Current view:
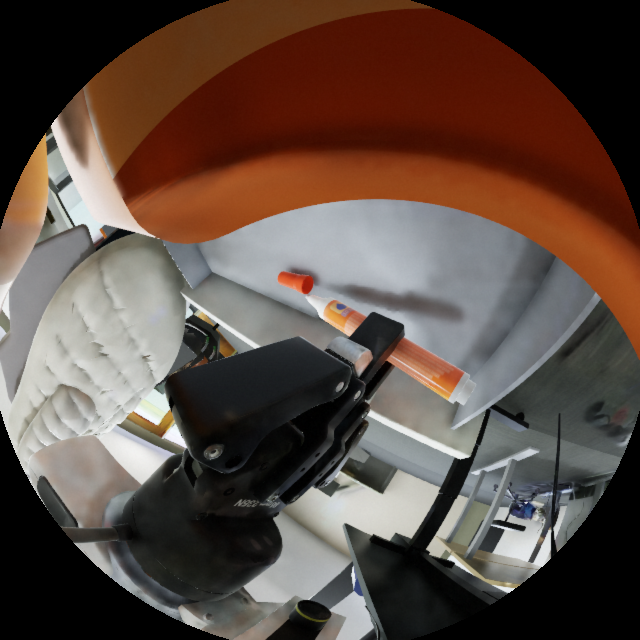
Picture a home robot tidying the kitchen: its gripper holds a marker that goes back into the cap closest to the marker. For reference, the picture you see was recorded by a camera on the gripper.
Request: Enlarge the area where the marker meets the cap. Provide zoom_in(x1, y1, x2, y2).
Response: zoom_in(270, 250, 370, 350)
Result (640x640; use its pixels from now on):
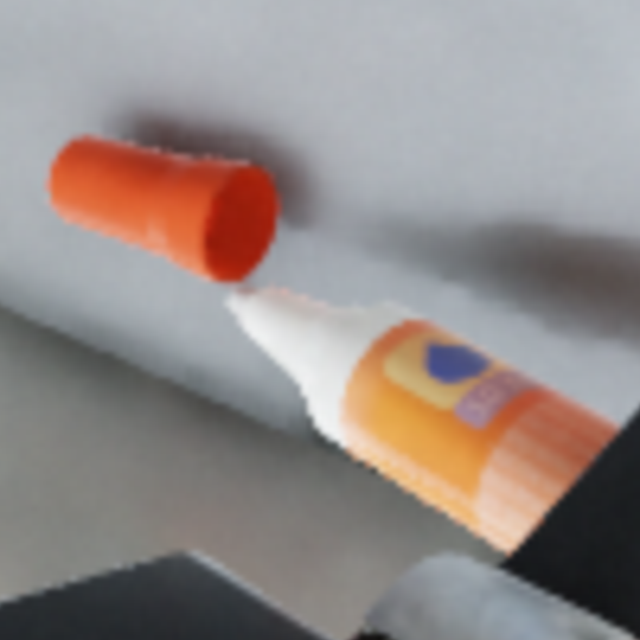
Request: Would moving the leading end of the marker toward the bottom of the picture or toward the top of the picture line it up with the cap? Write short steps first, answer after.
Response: Leading end at [236, 295], cap at [240, 224]
Gap along the axis ≈ 0.9 mm
Pushed straight in, it lands at [229, 293]
Its miss has a component of 69.0 px toward the bottom of the picture
Scale that way ≈ 8.52 px/mm
Offset = 69.0 / 8.52 = 8.1 mm
Answer: Up
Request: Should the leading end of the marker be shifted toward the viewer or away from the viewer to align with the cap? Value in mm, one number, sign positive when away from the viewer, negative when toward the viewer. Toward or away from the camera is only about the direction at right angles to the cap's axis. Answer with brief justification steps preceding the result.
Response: Leading end at [236, 295], cap at [240, 224]
Gap along the axis ≈ 0.9 mm
Pushed straight in, it lands at [229, 293]
Its miss has a component of 10.7 px away from the viewer
Scale that way ≈ 5.05 px/mm
Offset = 10.7 / 5.05 = 2.1 mm
Answer: -2.1
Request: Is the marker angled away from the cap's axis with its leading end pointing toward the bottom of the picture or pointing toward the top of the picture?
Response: Up
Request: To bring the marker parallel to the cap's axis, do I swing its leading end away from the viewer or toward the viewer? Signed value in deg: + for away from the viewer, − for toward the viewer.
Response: -12
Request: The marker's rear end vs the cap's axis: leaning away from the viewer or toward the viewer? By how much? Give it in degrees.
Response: 12 degrees toward
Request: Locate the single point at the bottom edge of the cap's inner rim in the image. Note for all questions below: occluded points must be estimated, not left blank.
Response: [223, 277]
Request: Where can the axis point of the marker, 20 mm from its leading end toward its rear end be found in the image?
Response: [345, 360]
